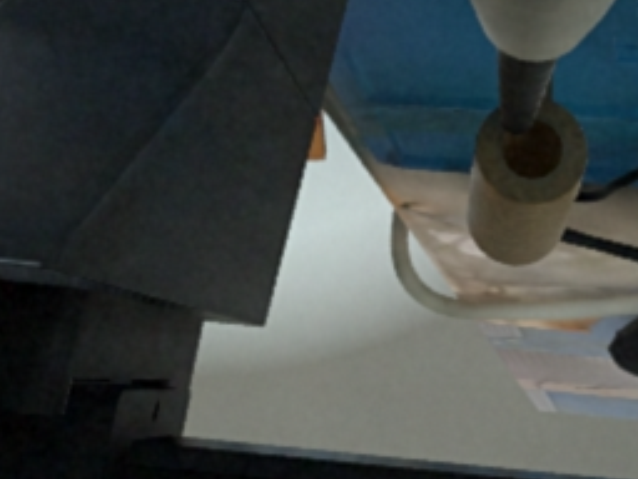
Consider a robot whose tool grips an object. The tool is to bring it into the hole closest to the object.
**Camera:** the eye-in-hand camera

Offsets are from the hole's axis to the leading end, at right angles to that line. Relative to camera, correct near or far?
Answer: Near
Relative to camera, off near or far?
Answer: Far
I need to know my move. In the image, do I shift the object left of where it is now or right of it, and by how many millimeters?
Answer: Right of it, 4.0 mm
